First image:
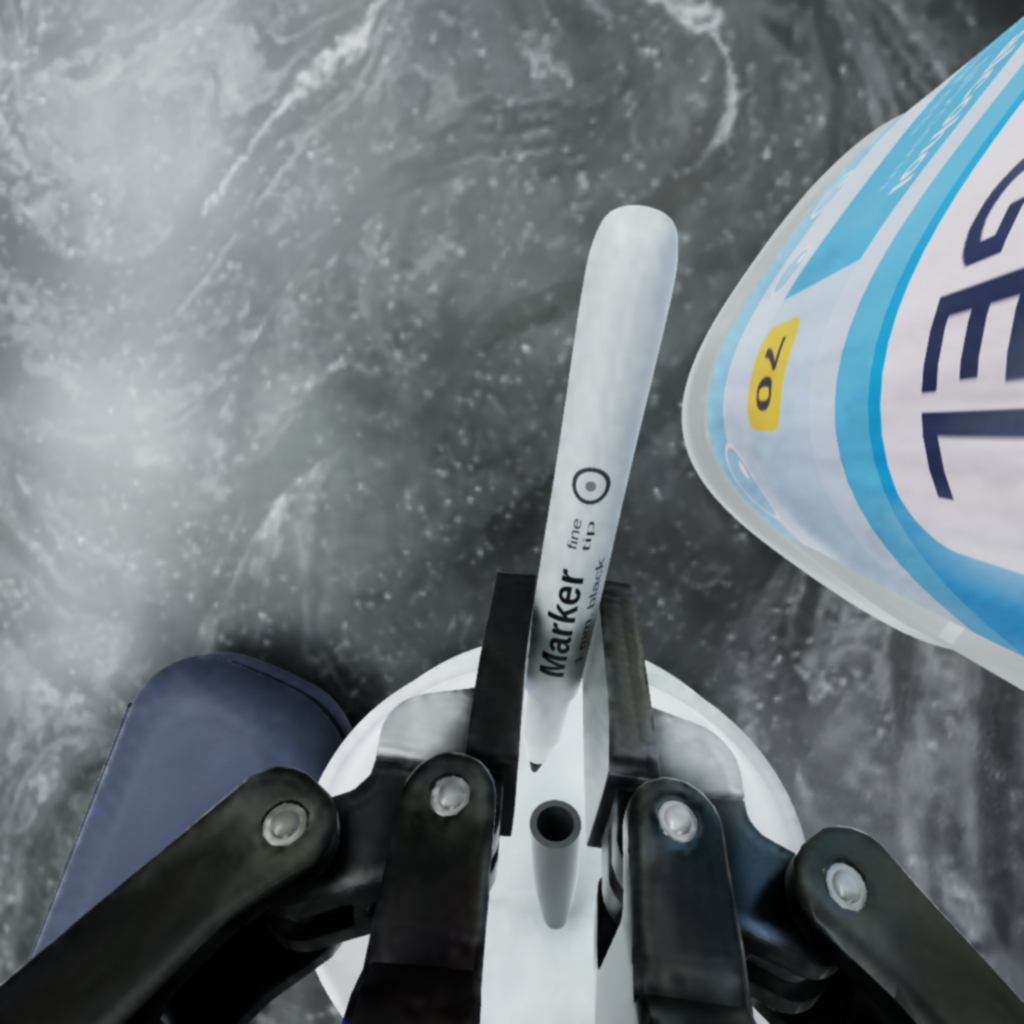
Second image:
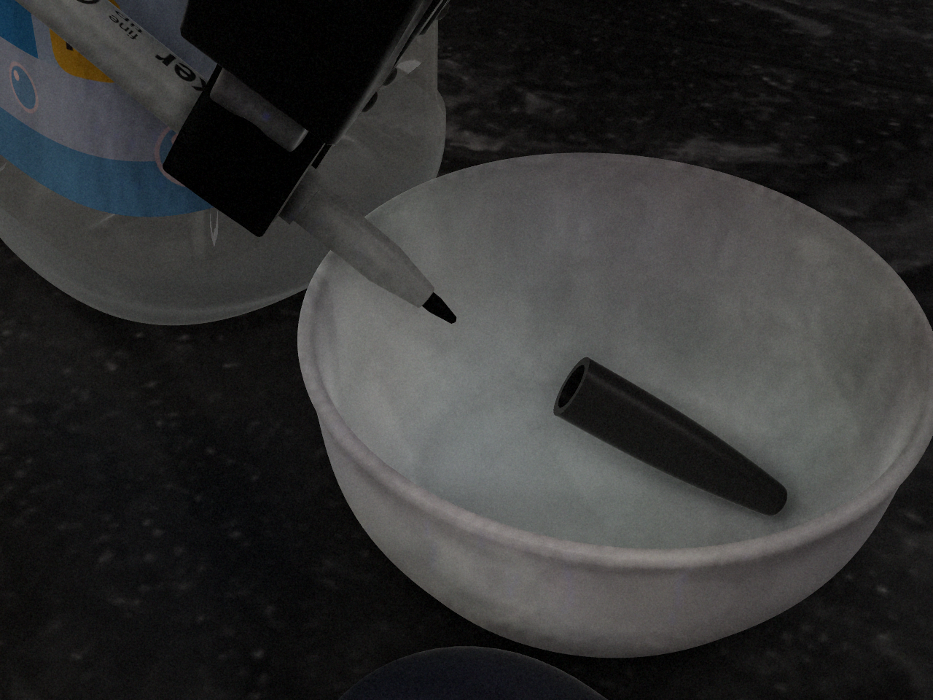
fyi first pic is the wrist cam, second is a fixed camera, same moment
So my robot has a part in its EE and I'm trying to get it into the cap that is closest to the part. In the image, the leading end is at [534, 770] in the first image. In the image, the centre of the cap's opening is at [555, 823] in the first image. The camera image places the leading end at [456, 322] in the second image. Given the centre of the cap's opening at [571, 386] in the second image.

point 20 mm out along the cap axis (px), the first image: [555, 775]
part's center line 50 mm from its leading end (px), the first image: [561, 631]
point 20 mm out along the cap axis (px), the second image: [482, 336]
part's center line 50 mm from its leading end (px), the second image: [242, 147]
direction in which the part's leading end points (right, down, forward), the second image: [0.77, 0.62, 0.17]
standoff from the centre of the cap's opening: 26.8 mm
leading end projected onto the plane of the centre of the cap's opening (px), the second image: [578, 390]
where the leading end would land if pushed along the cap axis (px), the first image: [536, 836]
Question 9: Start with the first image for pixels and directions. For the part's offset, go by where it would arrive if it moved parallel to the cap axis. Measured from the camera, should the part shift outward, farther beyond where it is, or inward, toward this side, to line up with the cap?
Outward
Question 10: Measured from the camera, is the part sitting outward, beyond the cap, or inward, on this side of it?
Inward
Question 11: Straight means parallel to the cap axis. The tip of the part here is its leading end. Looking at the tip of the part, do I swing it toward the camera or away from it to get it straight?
Toward
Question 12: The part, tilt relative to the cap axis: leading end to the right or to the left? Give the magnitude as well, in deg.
left, 6 degrees
